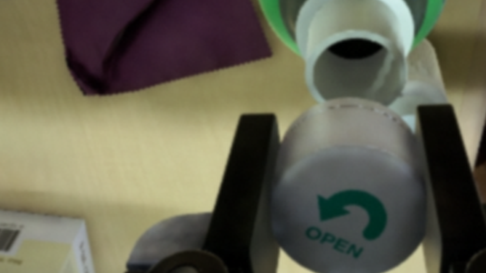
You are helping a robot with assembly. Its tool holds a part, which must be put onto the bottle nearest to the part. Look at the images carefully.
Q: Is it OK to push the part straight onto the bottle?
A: Not yet. Tilt the part's back end 15° further from the camera, pivoting on its leading end. Shift the part 2 mm to the right and 6 mm nearer to the camera. Then guide it straight on.
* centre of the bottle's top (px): (356,76)
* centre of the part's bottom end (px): (349,162)
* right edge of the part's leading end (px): (420,161)
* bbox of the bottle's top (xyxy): [304, 30, 408, 116]
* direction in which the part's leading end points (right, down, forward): [0.01, -0.42, 0.91]
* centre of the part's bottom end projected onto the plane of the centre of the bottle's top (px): (348,98)
